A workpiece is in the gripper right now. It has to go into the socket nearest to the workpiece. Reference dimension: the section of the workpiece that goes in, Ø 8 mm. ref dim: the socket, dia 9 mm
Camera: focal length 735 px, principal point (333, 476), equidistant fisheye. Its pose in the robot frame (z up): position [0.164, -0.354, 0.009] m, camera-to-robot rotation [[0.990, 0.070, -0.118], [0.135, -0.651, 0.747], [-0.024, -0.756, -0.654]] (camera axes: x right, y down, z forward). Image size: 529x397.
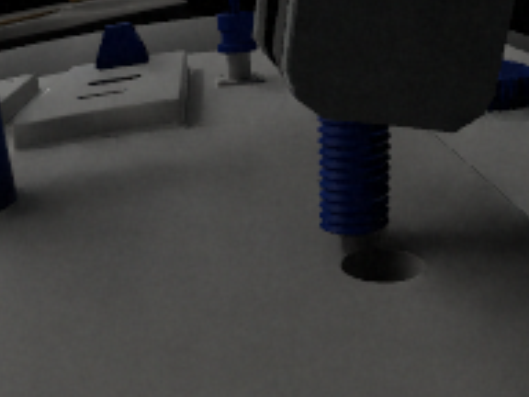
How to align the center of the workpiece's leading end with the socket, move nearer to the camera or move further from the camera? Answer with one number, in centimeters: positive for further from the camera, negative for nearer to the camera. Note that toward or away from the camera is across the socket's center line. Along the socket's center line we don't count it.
-0.7
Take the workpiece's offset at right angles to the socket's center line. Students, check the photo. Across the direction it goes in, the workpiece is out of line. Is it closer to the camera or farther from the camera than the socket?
Farther
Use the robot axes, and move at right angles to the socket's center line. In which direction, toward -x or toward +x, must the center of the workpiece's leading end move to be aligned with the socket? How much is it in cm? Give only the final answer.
+x, 0.4 cm
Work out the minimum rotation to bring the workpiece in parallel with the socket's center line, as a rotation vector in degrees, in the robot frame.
[1, 0, 0]
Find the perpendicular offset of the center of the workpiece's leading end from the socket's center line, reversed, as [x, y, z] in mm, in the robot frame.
[3.8, -6.3, 0.0]
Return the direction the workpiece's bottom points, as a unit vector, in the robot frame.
[-0.01, -0.02, -1.00]
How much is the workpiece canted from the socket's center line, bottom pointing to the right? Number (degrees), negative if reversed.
-1
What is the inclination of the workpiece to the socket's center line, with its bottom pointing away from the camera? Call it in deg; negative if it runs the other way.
-1
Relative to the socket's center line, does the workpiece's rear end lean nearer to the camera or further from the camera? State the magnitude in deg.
further, 1°
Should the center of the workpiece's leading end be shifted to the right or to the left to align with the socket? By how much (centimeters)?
right, 0.3 cm
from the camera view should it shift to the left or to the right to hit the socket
to the right
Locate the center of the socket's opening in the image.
(383, 264)
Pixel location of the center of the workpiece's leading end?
(354, 224)
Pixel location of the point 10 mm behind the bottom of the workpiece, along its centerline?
(354, 142)
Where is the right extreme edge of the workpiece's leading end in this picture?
(389, 224)
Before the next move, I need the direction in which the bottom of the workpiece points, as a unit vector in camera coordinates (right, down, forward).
[0.01, 0.77, 0.64]
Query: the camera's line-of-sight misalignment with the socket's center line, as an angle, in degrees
66°
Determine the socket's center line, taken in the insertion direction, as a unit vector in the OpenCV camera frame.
[0.02, 0.76, 0.65]
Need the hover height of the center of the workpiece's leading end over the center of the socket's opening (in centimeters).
0.2 cm
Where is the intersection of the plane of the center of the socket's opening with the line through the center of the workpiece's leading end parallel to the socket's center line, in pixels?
(354, 240)
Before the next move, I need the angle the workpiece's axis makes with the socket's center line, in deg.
1°
